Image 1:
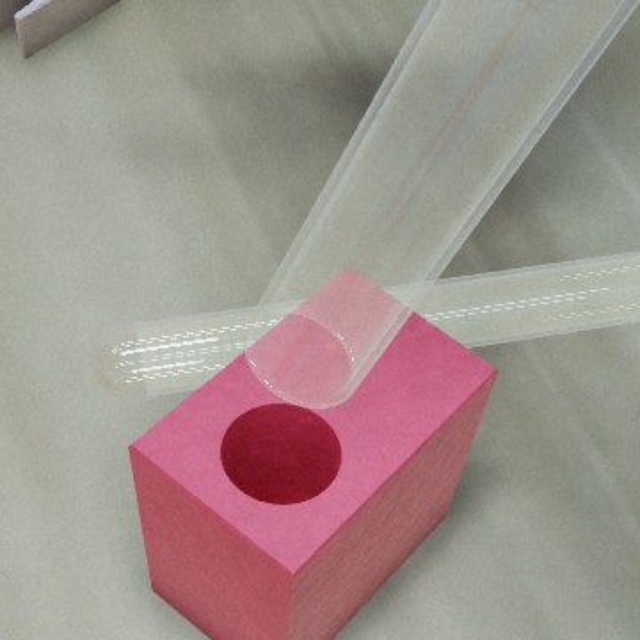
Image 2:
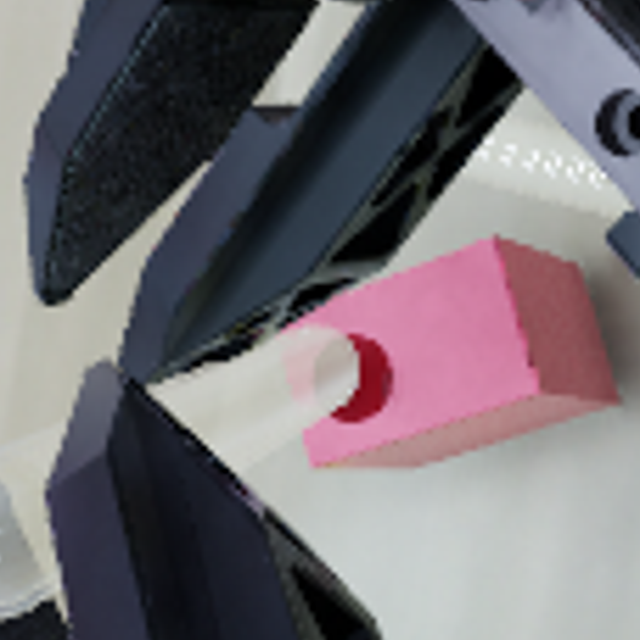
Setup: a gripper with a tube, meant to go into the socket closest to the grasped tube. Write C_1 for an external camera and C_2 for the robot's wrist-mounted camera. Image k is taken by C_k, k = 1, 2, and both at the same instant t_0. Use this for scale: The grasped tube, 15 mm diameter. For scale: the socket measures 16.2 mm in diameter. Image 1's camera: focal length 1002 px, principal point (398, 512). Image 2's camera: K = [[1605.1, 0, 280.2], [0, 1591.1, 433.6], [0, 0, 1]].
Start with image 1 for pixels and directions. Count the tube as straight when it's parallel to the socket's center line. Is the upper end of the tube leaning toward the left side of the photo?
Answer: No
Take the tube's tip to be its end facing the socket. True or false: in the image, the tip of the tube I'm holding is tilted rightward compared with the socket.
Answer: False
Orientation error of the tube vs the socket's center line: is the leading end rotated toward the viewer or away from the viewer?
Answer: toward
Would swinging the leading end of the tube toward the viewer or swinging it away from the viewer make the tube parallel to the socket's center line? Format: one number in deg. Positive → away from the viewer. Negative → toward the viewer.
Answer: +2
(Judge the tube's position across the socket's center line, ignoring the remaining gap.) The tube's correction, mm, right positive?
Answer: -1.5 mm
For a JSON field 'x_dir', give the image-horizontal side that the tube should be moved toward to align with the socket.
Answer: left
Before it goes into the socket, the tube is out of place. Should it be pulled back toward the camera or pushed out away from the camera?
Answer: Pulled back
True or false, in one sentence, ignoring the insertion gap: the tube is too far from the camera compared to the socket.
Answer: True, it is too far from the camera.
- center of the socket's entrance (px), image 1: (281, 452)
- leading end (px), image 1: (301, 358)
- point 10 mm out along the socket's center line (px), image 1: (284, 409)
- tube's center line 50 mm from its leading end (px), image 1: (531, 1)
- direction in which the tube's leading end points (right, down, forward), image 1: [-0.45, 0.48, 0.75]
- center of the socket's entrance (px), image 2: (352, 378)
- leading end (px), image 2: (316, 369)
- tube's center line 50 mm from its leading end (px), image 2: (248, 404)
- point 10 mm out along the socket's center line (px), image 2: (326, 375)
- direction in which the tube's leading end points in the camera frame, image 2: [0.21, -0.14, 0.97]
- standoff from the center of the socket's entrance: 18.2 mm
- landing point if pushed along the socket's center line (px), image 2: (363, 374)
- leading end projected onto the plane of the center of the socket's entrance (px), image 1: (293, 442)
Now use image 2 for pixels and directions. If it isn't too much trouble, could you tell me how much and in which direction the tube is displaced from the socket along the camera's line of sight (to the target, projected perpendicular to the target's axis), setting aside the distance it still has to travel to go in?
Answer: 2.2 mm toward the camera
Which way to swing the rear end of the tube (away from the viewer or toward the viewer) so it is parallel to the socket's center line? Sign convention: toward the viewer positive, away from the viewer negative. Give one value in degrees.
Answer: -18
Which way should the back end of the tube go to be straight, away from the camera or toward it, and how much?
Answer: Away from the camera, 18 degrees.
